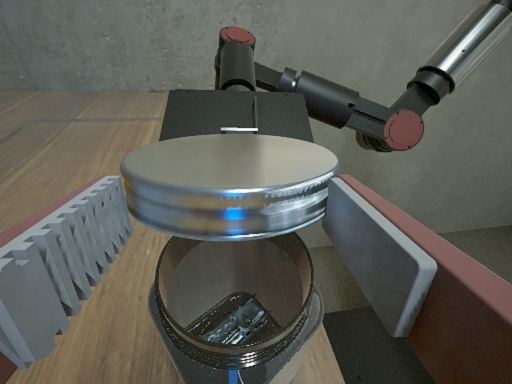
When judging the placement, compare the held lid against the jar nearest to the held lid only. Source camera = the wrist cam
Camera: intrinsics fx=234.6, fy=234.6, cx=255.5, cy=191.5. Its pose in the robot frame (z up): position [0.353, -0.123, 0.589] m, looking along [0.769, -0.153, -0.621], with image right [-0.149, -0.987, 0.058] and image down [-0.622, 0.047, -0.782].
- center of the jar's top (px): (236, 260)
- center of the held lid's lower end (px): (236, 186)
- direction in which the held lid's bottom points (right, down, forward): [-0.01, 0.92, 0.40]
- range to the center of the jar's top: 12.1 cm
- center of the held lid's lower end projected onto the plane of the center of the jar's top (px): (235, 242)
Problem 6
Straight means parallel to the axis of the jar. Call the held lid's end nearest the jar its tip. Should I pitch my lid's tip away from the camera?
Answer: Yes.
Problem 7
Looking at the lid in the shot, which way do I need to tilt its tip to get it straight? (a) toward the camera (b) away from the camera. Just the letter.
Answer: b
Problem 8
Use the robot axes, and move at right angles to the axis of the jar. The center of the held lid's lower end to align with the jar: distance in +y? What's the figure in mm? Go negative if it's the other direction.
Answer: 0.4
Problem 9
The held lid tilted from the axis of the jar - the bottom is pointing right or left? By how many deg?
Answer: right, 2°
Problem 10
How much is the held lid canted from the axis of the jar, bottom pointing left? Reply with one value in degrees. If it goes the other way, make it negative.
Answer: -2
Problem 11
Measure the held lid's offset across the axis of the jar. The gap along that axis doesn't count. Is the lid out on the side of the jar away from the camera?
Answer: Yes
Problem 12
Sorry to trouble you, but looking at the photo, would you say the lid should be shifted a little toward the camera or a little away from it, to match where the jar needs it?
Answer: toward
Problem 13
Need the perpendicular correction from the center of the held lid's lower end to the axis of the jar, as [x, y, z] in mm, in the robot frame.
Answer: [-11.1, 0.4, 0.0]
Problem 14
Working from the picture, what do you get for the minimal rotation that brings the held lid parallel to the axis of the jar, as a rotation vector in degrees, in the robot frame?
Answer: [0, -15, 0]
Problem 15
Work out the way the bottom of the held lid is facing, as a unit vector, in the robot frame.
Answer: [-0.26, 0.00, -0.96]
